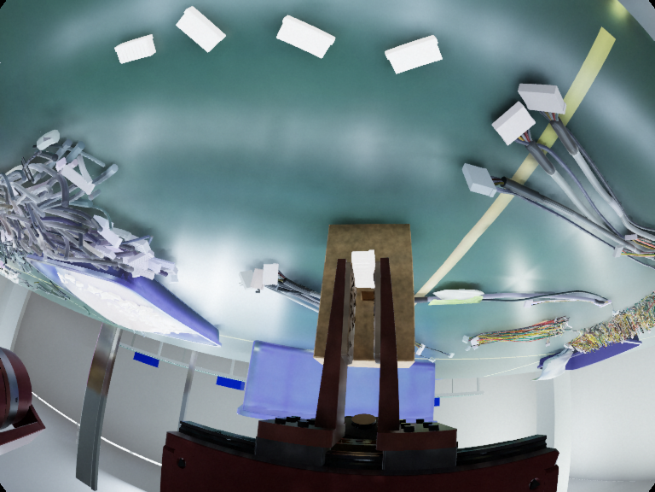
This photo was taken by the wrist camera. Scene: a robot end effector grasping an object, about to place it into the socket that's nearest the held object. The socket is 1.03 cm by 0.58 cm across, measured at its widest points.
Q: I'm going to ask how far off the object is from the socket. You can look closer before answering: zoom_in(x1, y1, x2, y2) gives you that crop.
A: zoom_in(290, 240, 400, 350)
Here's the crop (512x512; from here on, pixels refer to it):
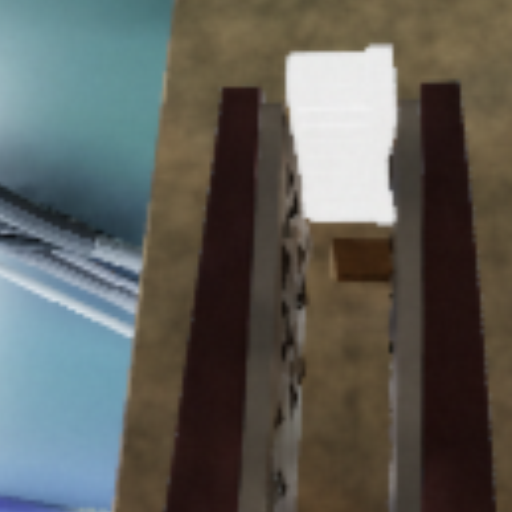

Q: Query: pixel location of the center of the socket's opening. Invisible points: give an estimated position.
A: (371, 260)

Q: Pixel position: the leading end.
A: (352, 205)

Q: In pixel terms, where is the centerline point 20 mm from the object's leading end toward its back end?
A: (339, 70)

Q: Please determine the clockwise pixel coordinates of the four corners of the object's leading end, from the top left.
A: (305, 187), (399, 184), (399, 224), (304, 227)

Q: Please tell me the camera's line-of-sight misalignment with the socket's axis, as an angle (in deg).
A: 22°

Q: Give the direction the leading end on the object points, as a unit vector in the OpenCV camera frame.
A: [0.16, 0.70, 0.70]

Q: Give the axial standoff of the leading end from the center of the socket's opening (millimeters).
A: 30.2 mm

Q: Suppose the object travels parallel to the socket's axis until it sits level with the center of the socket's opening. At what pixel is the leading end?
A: (362, 307)

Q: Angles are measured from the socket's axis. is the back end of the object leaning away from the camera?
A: yes

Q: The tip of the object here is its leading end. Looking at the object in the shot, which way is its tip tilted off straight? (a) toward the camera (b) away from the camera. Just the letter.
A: a

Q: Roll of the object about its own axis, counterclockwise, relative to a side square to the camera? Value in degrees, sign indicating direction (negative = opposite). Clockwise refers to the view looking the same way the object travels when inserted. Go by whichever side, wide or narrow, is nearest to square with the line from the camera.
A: -4

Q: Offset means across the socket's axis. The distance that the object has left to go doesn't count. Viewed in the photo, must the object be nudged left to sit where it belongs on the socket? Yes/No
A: No

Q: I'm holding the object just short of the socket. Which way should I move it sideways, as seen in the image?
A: Right.

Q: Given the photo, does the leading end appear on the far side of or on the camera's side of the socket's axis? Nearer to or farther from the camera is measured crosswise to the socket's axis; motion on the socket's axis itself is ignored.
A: Camera's side
